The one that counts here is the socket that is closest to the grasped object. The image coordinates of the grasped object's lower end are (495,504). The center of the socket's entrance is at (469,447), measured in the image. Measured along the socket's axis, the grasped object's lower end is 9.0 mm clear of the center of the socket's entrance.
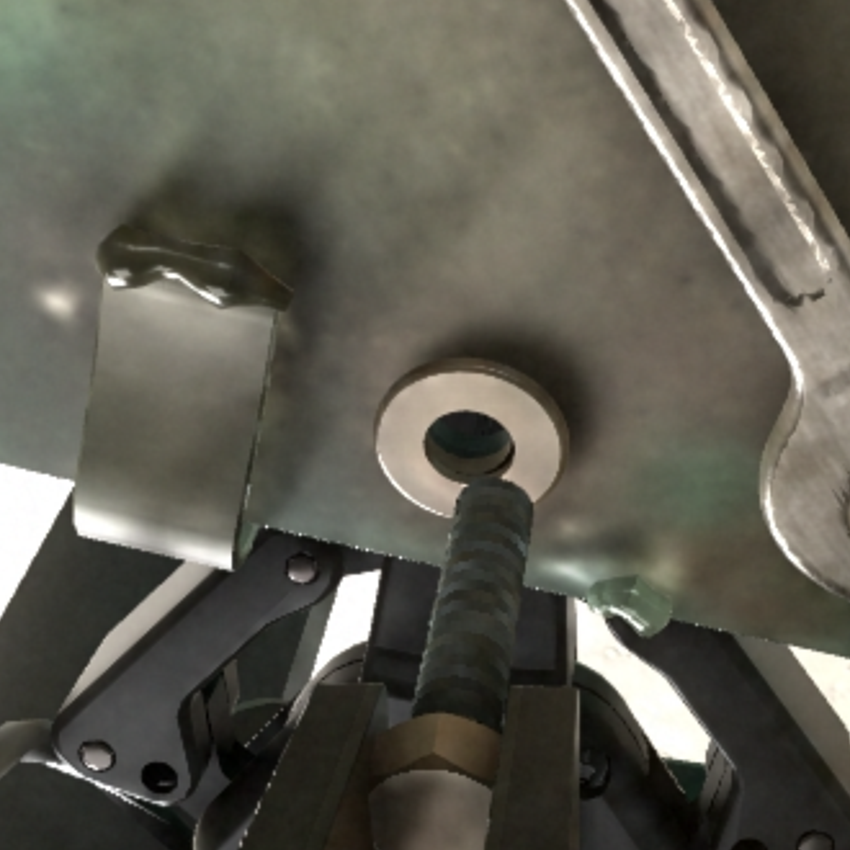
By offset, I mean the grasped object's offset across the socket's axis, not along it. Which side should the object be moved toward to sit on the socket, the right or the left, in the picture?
left
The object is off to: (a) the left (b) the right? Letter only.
b
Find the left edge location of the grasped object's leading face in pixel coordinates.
(456,496)
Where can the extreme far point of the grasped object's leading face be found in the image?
(489,534)
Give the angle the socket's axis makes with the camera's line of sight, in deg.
38°
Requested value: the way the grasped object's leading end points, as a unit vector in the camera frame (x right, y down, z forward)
[0.08, -0.52, 0.85]
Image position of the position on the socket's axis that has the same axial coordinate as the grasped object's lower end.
(458,494)
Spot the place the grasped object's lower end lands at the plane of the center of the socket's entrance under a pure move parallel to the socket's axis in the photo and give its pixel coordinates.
(504,457)
